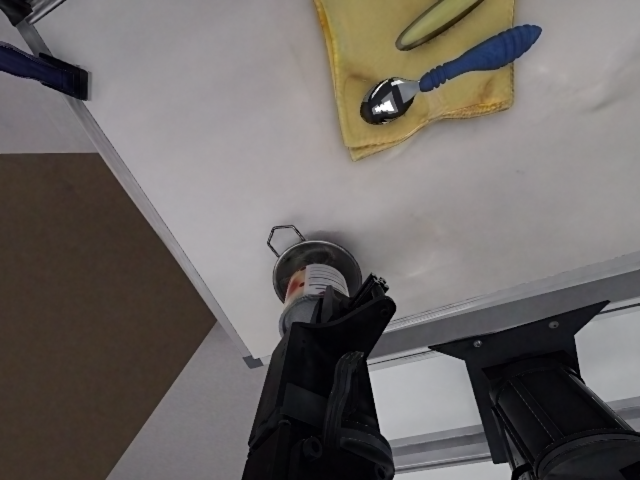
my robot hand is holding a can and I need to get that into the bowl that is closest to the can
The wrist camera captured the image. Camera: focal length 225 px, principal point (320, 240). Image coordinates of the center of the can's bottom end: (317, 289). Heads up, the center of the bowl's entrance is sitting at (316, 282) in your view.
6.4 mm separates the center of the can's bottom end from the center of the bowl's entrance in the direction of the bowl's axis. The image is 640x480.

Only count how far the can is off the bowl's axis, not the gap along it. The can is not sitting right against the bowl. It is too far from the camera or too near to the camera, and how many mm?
Too far from the camera, by 5.0 mm.

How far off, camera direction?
5.0 mm too far from the camera.

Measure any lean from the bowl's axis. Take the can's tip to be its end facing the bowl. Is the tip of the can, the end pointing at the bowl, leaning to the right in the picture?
No

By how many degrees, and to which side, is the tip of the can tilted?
4° to the left

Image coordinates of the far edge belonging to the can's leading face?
(314, 313)

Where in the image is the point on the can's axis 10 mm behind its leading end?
(317, 295)

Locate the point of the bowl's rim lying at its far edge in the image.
(312, 315)

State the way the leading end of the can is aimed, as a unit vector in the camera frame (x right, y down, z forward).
[-0.01, -0.38, 0.93]

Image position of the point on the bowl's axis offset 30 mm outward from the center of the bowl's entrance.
(314, 298)

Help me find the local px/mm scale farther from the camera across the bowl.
0.8

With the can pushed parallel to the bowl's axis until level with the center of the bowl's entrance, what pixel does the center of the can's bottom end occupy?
(317, 286)
